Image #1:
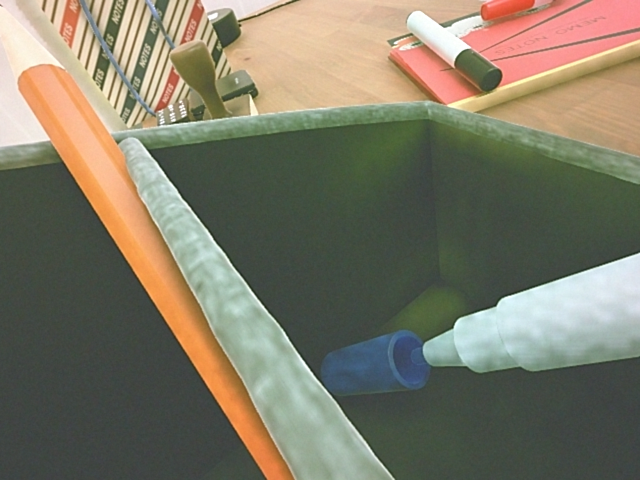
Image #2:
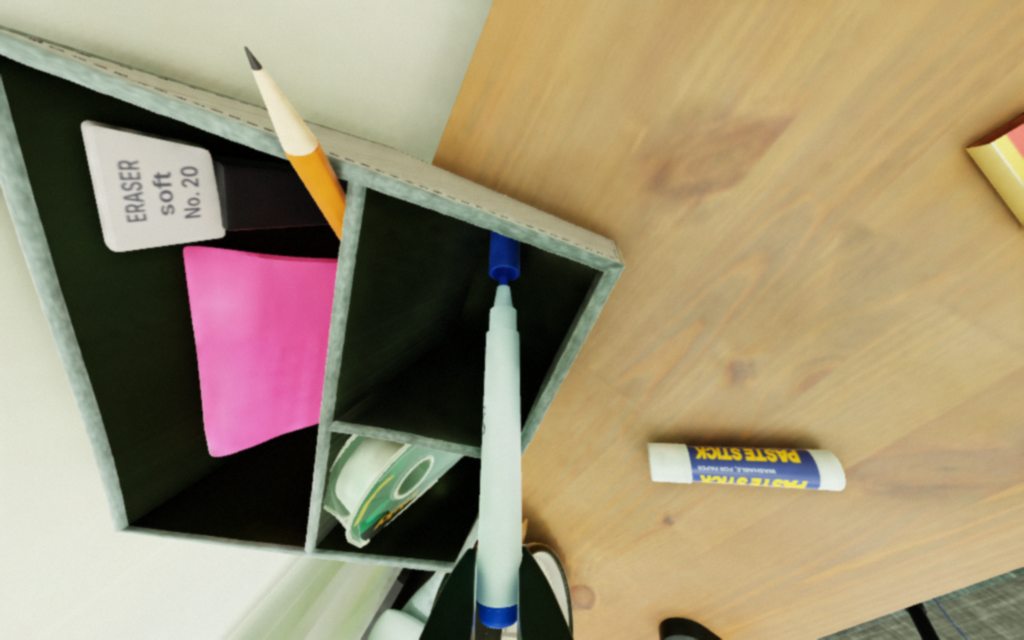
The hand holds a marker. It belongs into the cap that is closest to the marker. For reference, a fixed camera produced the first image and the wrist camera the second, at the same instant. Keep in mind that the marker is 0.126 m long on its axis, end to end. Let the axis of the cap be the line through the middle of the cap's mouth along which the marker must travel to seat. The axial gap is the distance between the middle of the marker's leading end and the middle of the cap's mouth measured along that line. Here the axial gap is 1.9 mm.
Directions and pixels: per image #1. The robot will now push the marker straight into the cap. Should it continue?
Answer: Yes. It's lined up and straight, so push it straight in.

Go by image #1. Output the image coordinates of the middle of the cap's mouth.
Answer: (410, 358)

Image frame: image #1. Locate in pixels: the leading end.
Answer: (414, 357)

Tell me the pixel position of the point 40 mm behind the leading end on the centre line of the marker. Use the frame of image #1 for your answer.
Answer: (578, 319)

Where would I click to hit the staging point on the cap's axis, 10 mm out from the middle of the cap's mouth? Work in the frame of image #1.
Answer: (439, 353)

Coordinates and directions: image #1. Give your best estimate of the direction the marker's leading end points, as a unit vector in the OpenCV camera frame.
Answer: [-0.52, 0.41, 0.75]

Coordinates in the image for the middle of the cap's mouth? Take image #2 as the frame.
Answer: (504, 273)

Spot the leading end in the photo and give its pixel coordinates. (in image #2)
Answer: (503, 277)

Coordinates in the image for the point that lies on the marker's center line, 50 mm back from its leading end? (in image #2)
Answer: (502, 381)

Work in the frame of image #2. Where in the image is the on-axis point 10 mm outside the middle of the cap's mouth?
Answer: (503, 292)

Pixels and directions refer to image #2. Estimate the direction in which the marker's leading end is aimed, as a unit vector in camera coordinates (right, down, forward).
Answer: [0.00, -0.91, 0.40]

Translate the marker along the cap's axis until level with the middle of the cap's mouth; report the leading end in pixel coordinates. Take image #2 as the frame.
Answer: (503, 273)

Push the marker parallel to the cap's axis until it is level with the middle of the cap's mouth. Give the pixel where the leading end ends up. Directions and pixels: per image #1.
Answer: (409, 358)
